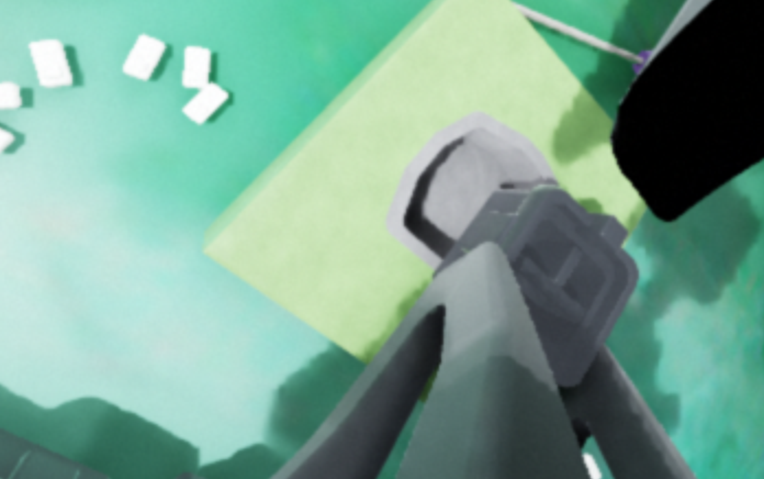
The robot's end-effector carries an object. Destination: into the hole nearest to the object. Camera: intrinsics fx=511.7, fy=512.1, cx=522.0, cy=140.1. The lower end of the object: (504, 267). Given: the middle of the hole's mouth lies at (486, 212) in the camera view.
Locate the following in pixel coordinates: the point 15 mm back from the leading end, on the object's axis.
(541, 279)
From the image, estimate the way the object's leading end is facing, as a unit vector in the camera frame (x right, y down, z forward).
[-0.52, 0.05, 0.85]
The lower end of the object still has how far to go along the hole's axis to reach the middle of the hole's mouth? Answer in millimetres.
2 mm
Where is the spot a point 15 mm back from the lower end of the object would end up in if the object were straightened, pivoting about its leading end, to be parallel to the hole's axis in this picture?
(541, 279)
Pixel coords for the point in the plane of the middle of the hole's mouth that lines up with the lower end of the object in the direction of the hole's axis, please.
(499, 265)
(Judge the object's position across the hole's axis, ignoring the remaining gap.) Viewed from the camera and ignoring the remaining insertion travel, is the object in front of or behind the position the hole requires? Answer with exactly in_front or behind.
behind
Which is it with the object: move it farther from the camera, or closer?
Move it closer to the camera, 7 mm.
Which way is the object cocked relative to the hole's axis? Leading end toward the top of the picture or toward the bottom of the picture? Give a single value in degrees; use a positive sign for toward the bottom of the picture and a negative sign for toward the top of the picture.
0
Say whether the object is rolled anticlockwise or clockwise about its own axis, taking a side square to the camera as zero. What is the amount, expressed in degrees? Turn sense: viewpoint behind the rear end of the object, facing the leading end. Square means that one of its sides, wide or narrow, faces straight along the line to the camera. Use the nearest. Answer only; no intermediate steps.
clockwise, 20 deg
